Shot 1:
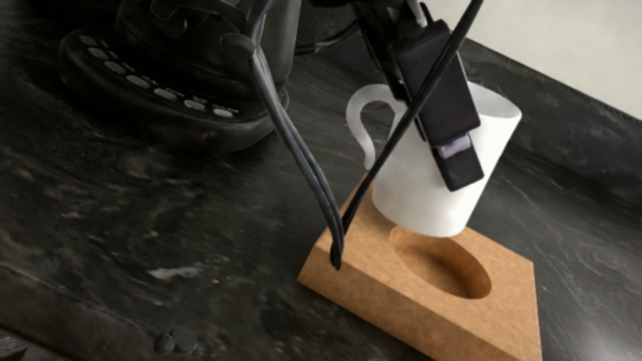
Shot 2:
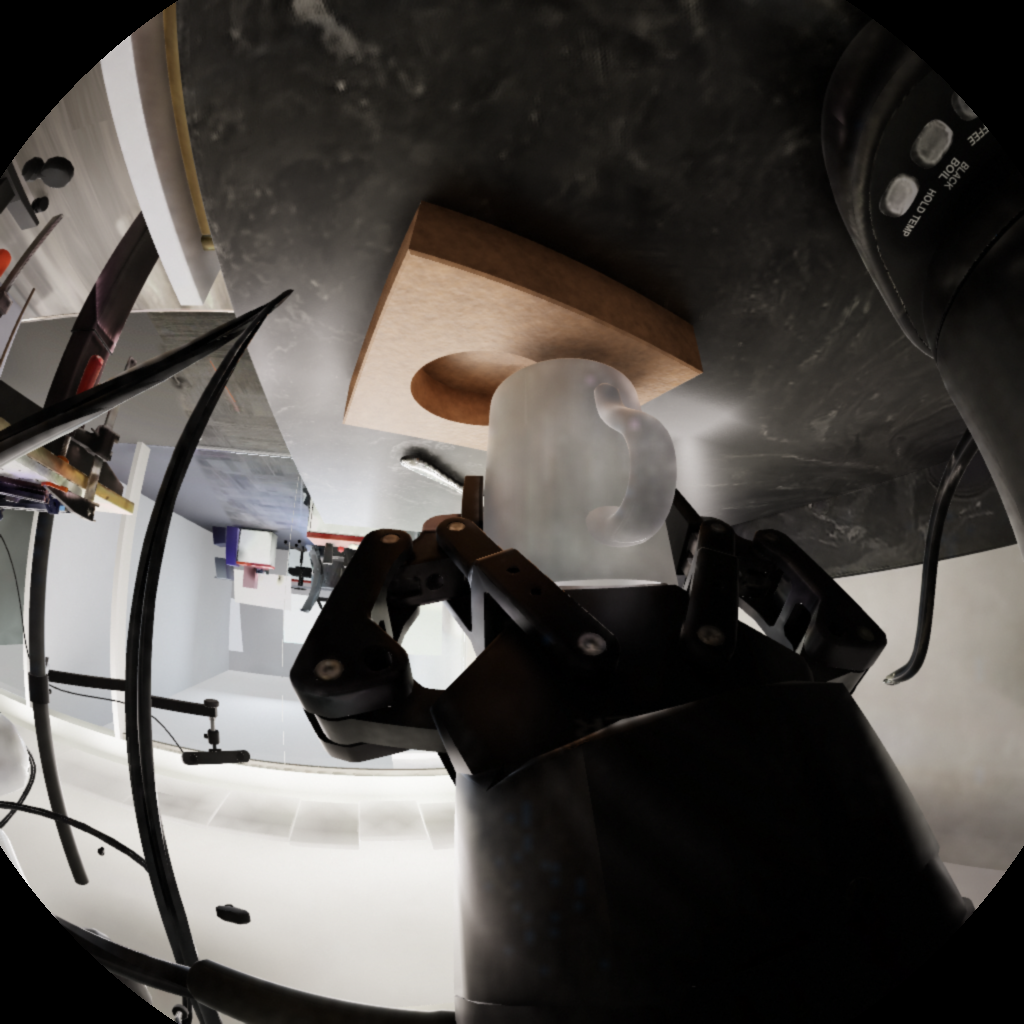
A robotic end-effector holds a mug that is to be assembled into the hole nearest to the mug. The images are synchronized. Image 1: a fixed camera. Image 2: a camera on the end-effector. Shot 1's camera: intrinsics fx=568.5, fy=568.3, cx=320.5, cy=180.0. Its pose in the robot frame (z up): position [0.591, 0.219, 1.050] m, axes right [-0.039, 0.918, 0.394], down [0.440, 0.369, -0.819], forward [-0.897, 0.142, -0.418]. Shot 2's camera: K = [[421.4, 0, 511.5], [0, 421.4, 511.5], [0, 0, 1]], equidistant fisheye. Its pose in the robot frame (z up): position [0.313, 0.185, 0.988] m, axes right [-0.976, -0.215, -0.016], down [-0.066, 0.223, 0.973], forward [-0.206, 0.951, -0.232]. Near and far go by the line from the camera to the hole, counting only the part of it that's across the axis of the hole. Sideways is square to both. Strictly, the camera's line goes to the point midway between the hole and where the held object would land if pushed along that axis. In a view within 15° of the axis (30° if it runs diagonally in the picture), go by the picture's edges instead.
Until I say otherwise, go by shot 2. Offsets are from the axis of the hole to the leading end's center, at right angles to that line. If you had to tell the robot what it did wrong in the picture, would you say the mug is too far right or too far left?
I'd say it's too far right.
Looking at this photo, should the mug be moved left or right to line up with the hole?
It should be moved left.
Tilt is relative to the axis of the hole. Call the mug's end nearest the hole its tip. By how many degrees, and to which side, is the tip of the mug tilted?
2° to the left
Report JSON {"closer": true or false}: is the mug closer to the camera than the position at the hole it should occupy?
{"closer": true}
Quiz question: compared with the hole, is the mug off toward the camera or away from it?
Toward it
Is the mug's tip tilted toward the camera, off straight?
No.
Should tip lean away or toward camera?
toward
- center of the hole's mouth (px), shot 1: (440, 259)
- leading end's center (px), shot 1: (417, 210)
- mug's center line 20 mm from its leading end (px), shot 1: (427, 185)
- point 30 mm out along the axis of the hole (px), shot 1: (464, 221)
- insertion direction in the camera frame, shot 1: [-0.39, 0.82, 0.42]
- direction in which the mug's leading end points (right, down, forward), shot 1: [-0.25, 0.86, 0.44]
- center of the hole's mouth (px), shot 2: (486, 394)
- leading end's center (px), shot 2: (564, 404)
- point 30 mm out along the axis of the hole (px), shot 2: (483, 453)
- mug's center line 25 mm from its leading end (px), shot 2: (568, 454)
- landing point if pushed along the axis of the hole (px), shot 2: (563, 384)
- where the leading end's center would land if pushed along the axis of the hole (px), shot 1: (409, 223)
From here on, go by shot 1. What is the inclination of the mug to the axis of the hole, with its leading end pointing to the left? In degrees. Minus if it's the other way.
-8
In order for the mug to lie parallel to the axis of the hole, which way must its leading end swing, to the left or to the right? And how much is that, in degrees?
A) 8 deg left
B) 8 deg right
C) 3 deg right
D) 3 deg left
A
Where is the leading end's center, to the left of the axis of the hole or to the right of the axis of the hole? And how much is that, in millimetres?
29 mm left
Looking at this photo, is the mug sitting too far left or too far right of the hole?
It's sitting too far left.
